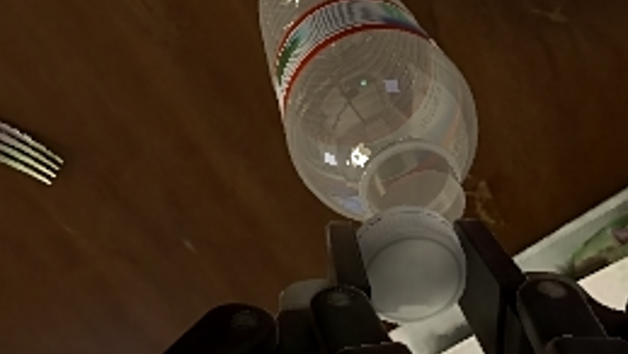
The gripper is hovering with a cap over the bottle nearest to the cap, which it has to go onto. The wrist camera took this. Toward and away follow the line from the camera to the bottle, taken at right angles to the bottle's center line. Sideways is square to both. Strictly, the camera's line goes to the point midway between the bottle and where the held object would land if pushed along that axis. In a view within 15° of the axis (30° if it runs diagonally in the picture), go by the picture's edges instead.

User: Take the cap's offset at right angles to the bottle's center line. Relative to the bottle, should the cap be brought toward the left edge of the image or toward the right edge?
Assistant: It should be brought toward the right edge.
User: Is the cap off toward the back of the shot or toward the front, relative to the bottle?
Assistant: Toward the back
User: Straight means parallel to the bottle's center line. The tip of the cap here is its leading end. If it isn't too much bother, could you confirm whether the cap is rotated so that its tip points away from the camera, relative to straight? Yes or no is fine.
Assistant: Yes
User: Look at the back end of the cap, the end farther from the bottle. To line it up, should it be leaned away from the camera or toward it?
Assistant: Away
